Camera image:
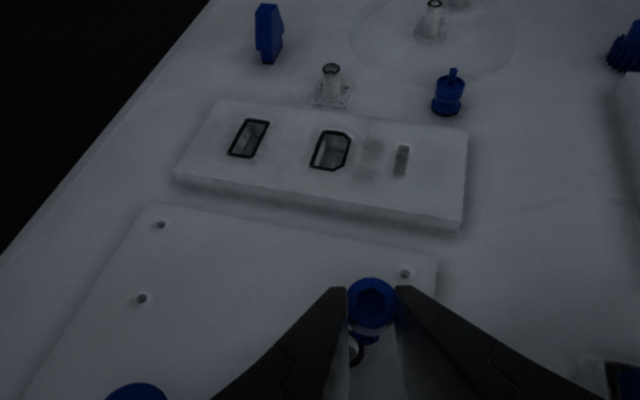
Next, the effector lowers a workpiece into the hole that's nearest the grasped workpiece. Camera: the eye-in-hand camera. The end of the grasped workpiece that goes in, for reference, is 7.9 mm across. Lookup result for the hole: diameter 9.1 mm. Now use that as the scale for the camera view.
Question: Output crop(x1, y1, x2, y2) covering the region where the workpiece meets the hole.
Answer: crop(300, 280, 420, 400)
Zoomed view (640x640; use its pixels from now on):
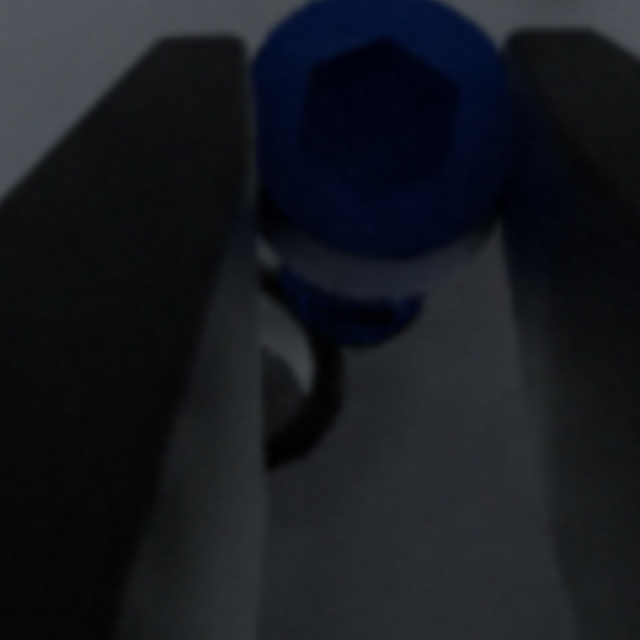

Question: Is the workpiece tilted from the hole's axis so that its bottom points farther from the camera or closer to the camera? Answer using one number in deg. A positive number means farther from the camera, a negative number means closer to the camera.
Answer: 8

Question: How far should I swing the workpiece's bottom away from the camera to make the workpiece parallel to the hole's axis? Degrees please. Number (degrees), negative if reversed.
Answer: -8

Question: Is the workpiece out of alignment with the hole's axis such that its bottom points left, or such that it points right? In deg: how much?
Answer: left, 1°

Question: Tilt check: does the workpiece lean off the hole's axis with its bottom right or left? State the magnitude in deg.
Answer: left, 1°

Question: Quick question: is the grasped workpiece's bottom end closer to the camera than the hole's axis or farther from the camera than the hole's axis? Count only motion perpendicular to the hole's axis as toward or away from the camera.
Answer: farther

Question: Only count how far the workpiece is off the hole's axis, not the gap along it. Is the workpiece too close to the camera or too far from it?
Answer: Too far

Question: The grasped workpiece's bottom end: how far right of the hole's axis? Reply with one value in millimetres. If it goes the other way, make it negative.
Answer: 6.5

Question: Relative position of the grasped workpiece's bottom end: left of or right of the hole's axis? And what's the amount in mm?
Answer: right, 6.5 mm

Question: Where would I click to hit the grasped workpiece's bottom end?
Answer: [353, 275]

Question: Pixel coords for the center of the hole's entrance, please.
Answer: [229, 362]

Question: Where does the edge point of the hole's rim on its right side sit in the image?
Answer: [313, 368]

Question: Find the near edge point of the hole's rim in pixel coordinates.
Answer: [224, 446]

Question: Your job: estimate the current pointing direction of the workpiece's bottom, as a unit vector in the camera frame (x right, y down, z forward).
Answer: [0.05, 0.51, 0.86]

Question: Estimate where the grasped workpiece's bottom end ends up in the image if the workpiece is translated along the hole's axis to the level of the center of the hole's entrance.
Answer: [348, 323]
